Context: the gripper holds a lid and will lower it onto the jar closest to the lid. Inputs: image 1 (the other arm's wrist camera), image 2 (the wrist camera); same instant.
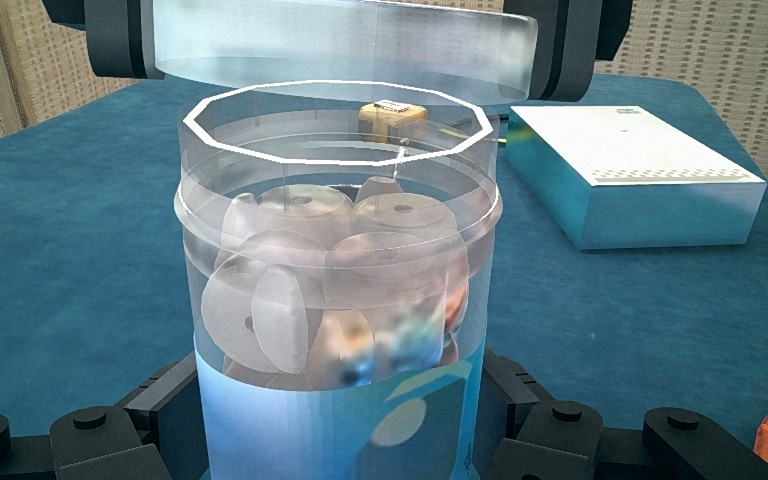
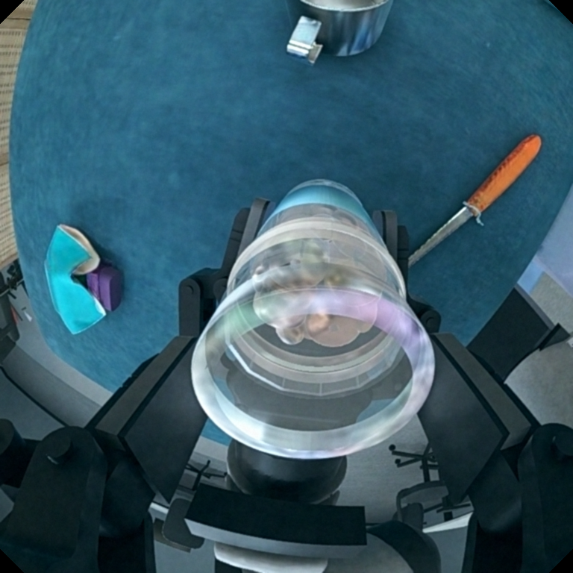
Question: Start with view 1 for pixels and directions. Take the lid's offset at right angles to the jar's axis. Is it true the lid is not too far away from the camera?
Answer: Yes
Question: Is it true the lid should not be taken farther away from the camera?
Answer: No
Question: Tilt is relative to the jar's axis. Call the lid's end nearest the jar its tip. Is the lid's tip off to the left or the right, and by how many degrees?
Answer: The left, 4.2°
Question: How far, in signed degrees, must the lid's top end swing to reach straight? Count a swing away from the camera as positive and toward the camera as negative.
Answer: -7.2°
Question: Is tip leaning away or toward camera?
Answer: toward
